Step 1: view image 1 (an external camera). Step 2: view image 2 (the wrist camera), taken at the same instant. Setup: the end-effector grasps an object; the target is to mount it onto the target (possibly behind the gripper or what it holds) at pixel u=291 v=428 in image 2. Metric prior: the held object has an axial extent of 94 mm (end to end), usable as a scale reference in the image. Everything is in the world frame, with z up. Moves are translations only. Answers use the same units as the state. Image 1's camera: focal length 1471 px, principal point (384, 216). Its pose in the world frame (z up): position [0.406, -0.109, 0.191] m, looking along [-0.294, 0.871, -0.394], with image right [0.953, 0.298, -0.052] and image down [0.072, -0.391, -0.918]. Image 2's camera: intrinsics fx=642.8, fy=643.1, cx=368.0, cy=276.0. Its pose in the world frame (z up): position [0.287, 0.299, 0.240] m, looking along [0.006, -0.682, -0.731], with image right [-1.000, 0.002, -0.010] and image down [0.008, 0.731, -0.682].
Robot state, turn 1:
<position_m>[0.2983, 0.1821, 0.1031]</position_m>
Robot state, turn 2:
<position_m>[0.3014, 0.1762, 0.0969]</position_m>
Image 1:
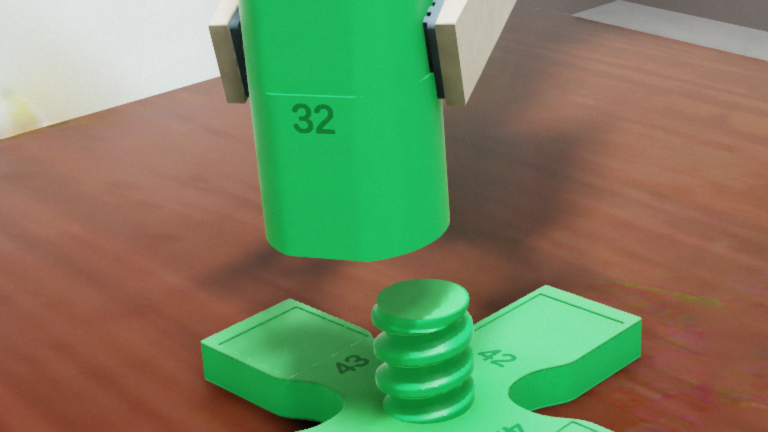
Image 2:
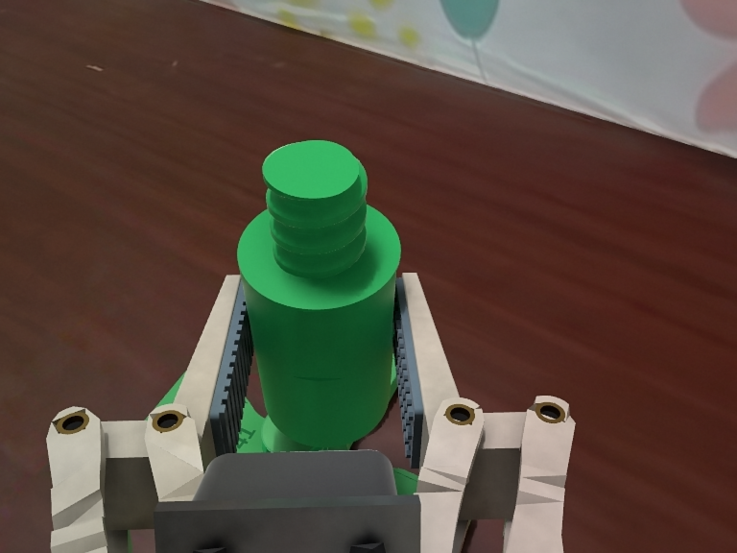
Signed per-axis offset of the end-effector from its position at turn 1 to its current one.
[0.0031, -0.0059, -0.0062]

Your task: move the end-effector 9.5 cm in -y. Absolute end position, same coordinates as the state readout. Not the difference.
[0.3014, 0.0812, 0.0969]
